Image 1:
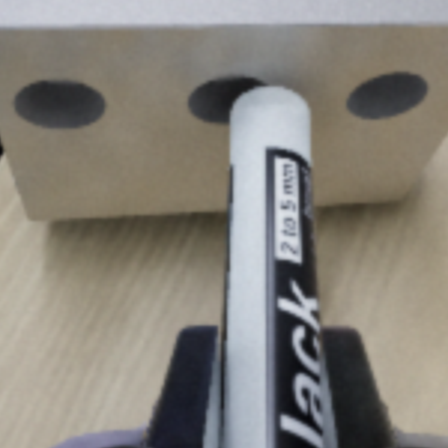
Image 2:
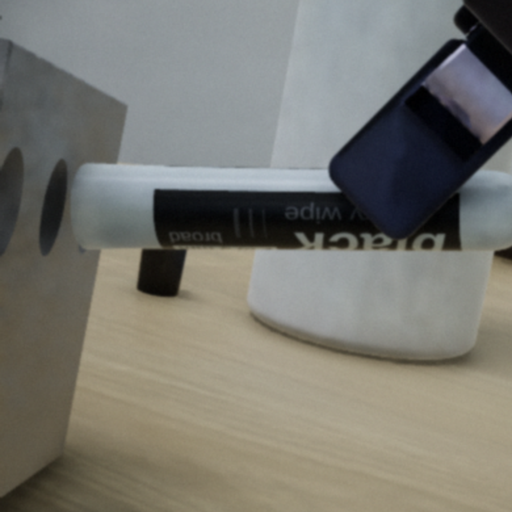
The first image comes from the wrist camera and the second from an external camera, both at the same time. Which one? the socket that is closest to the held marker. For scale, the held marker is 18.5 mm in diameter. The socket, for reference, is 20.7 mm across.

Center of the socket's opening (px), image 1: (230, 101)
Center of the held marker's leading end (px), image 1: (270, 113)
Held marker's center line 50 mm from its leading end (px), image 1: (271, 323)
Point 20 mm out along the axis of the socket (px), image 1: (239, 176)
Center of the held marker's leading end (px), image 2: (84, 206)
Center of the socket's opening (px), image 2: (53, 207)
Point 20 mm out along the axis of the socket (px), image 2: (148, 225)
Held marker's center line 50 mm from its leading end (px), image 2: (314, 209)
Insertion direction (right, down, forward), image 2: [-0.98, -0.19, -0.04]
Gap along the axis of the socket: 5 mm
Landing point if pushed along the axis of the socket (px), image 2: (63, 202)
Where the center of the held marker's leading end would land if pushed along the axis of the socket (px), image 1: (267, 97)

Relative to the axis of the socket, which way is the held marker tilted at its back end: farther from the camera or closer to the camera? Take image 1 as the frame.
Closer

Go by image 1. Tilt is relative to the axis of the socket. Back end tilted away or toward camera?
toward

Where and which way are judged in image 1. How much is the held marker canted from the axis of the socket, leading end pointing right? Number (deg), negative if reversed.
7

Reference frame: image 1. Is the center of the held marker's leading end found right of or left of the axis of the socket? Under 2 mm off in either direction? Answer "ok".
Right

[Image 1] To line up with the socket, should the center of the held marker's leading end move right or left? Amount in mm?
Left, 9 mm

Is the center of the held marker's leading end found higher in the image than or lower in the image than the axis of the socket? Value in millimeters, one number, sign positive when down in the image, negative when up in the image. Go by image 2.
-1
